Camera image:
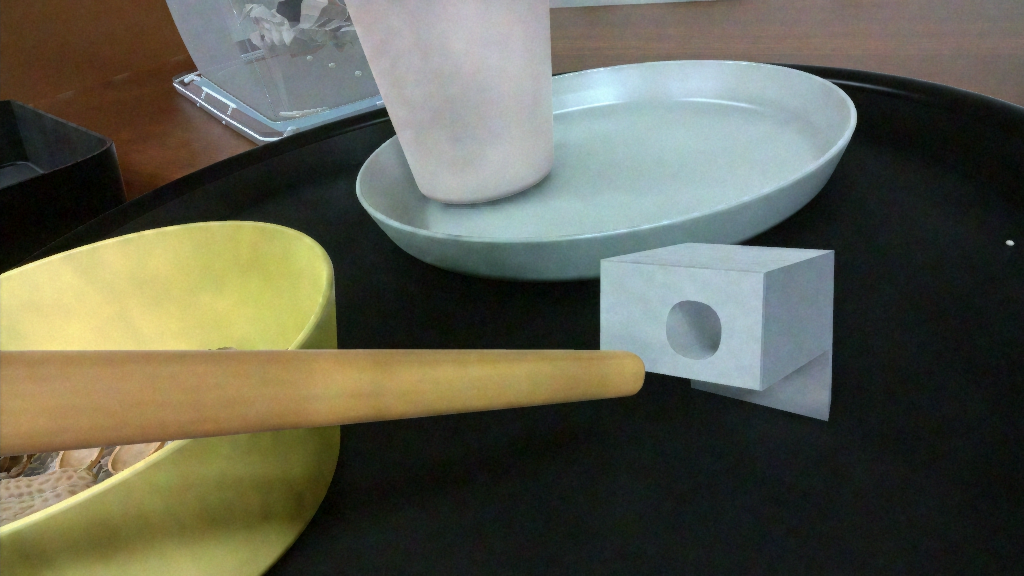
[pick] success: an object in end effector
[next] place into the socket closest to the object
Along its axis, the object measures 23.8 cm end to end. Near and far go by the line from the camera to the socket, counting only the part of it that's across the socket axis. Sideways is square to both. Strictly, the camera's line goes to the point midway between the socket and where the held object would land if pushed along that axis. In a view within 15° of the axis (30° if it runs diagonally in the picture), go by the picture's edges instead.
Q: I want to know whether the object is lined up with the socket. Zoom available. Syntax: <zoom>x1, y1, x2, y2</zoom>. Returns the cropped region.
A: <zoom>500, 210, 820, 530</zoom>
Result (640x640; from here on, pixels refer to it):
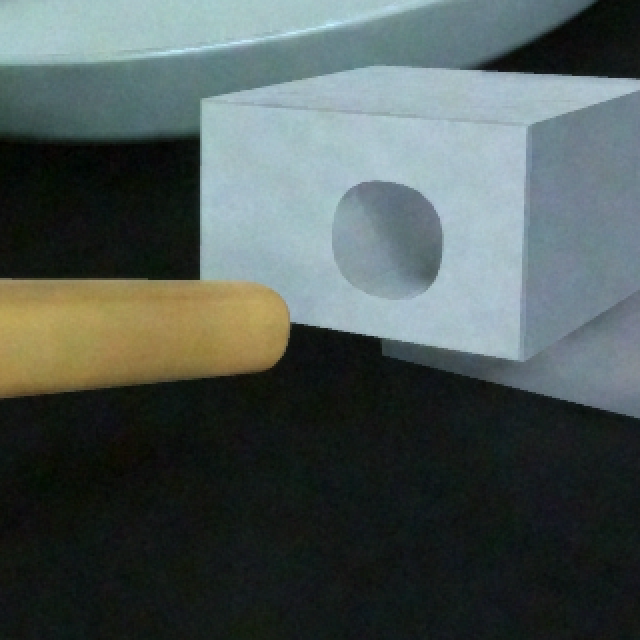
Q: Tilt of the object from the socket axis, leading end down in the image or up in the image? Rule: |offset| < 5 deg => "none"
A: Down
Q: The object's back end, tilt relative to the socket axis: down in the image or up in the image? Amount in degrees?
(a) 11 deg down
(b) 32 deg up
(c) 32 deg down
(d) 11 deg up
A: d
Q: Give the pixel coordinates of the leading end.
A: (257, 325)
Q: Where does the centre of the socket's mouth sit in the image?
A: (386, 240)
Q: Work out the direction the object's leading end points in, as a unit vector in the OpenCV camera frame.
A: [0.65, 0.06, 0.75]
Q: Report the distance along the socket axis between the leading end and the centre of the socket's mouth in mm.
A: 23.3 mm
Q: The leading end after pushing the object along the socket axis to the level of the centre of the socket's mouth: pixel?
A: (391, 268)
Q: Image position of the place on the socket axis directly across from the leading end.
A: (251, 293)
